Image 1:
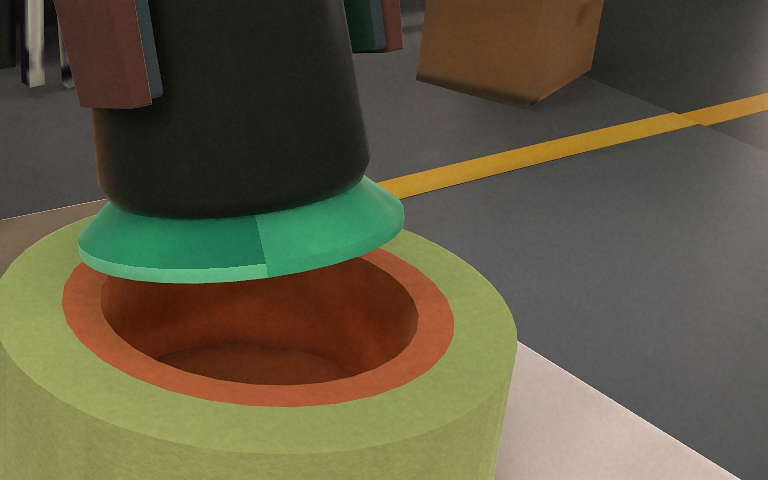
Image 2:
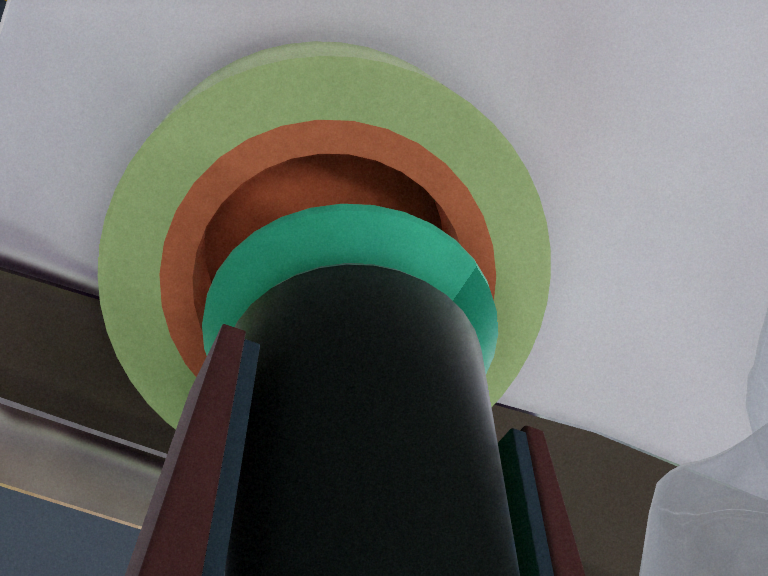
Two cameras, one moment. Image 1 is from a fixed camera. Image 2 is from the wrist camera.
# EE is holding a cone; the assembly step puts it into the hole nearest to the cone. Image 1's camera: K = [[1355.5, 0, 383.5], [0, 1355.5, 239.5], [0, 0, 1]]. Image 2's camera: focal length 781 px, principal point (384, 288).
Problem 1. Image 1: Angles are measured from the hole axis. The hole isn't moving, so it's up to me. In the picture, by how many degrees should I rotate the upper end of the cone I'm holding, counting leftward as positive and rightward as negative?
-10°

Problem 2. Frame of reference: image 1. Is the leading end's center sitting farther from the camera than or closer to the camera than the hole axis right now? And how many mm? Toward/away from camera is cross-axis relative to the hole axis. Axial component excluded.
Closer, 1.2 mm

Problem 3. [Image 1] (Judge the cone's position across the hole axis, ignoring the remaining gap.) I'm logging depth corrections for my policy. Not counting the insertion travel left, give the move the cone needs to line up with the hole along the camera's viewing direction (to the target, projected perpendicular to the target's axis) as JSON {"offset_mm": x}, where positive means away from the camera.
{"offset_mm": 1.2}

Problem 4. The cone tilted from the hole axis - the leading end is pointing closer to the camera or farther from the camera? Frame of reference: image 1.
Closer

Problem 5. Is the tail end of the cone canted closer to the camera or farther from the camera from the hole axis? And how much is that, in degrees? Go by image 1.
Farther, 10°

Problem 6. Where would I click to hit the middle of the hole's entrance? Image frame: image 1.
(261, 301)

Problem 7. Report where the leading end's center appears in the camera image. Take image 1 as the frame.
(243, 232)

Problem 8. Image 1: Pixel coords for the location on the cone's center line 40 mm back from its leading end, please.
(223, 49)

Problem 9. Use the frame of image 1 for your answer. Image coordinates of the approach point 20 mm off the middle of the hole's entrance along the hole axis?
(268, 221)

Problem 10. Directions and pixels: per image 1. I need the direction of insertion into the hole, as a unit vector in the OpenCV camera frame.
[-0.11, 0.90, 0.43]

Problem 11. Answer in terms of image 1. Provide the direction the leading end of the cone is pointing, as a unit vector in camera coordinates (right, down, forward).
[0.07, 0.96, 0.28]

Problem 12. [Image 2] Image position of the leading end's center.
(351, 333)

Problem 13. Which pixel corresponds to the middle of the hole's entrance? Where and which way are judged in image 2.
(332, 290)

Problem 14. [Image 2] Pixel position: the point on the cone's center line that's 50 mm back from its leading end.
(354, 500)

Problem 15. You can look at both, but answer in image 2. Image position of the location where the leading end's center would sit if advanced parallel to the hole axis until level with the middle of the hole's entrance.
(345, 304)

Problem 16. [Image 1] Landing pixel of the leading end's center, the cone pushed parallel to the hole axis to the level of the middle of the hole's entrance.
(237, 302)
